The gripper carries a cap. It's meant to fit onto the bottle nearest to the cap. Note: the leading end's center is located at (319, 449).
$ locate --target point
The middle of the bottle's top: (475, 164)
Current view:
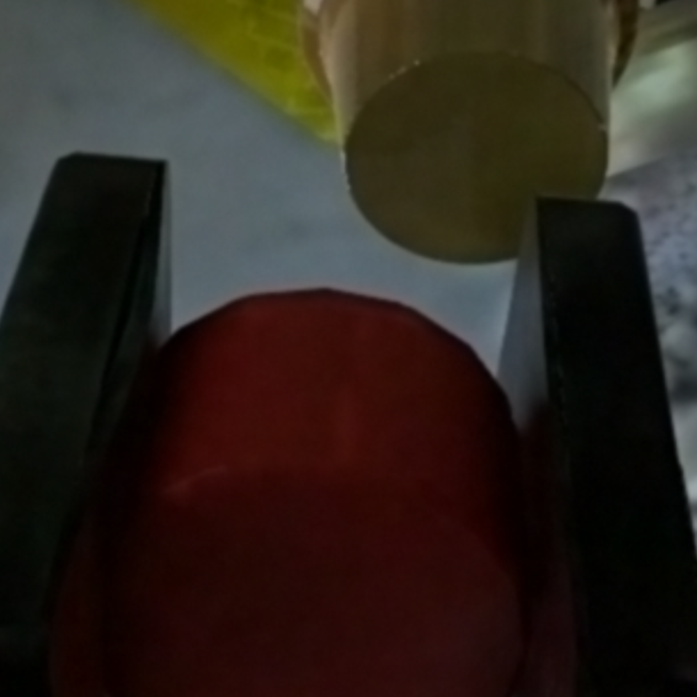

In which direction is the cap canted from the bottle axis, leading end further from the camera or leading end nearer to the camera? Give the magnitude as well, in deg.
Further, 5°

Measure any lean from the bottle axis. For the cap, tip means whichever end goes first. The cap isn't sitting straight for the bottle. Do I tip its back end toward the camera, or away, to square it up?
Away

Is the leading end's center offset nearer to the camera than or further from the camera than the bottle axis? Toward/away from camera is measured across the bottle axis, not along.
Further

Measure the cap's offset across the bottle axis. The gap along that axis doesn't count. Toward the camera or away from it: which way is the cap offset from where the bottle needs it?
Away

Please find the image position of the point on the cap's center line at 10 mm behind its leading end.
(310, 573)

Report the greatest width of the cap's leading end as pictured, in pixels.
395 px

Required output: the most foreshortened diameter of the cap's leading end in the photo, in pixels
302 px

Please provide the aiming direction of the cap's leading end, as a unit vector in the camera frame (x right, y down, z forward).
[0.01, -0.55, 0.83]

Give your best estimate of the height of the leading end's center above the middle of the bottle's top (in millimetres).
22.1 mm

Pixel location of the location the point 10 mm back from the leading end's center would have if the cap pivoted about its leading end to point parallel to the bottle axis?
(310, 583)

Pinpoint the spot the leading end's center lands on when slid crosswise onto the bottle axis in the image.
(485, 391)

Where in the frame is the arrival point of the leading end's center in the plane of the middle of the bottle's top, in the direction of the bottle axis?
(334, 218)

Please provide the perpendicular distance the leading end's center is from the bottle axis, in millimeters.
10.8 mm
